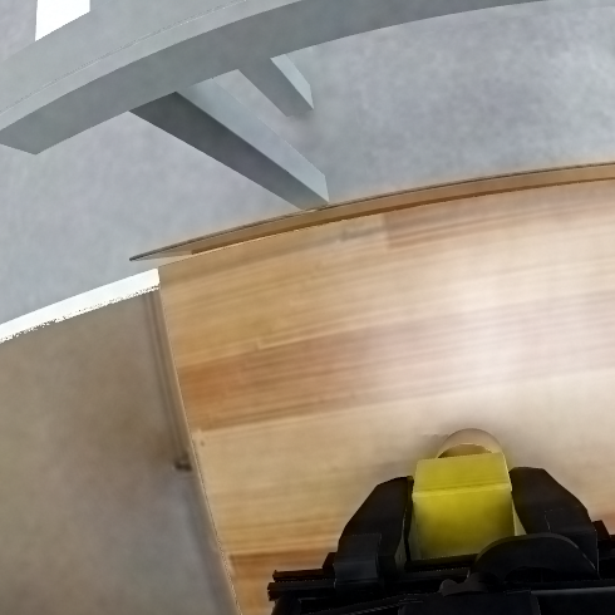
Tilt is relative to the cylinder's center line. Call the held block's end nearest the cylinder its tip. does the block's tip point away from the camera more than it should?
no
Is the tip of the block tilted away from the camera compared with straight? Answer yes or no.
no
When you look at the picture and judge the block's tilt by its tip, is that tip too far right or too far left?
The tip is too far left.
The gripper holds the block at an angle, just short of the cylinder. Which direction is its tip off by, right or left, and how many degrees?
Left, 5 degrees
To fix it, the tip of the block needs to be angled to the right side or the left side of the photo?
It needs to be angled to the right side.
